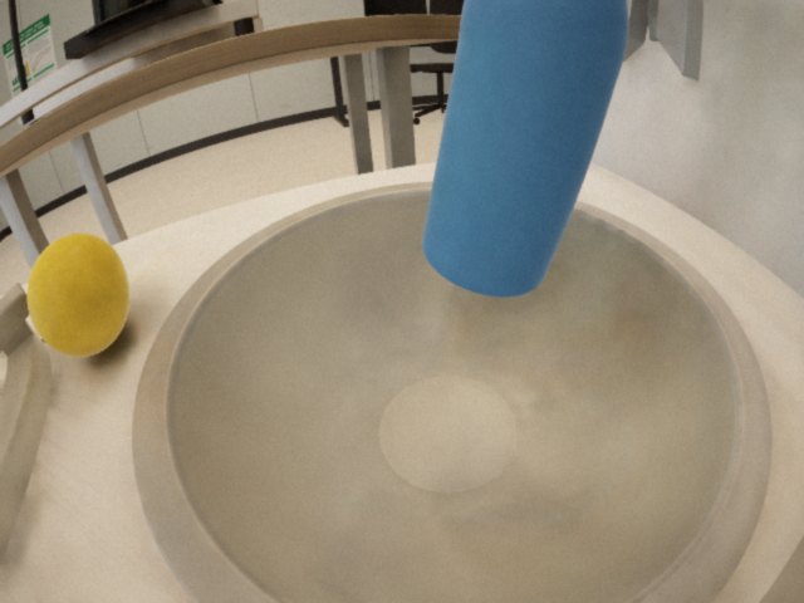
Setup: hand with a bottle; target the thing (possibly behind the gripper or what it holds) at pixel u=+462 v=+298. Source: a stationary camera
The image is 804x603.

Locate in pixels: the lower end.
[484, 255]

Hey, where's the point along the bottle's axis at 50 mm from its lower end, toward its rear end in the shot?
[538, 55]

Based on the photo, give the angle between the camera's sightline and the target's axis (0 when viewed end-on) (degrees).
51°

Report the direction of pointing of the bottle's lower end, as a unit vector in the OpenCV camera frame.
[-0.11, 0.71, 0.69]

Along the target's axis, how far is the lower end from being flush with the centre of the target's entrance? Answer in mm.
3.8 mm

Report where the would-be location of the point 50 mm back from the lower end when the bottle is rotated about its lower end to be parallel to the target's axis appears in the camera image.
[490, 47]

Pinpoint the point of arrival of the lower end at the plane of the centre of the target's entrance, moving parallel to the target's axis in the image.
[483, 268]

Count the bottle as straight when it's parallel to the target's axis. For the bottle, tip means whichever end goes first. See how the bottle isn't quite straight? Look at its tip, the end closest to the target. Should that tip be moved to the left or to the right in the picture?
Right

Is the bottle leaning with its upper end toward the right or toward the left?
Its upper end is leaning toward the right.

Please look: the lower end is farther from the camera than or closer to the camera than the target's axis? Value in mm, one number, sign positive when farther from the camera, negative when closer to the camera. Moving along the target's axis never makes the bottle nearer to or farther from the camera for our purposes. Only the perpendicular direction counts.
13.0

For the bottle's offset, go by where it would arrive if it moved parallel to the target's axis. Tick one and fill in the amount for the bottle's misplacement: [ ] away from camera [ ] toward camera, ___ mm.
Away from camera, 13.0 mm

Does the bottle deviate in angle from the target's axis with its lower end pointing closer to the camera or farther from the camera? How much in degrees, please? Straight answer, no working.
farther, 3°

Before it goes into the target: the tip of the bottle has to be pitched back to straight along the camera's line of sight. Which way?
Toward the lens

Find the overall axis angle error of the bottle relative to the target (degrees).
11°
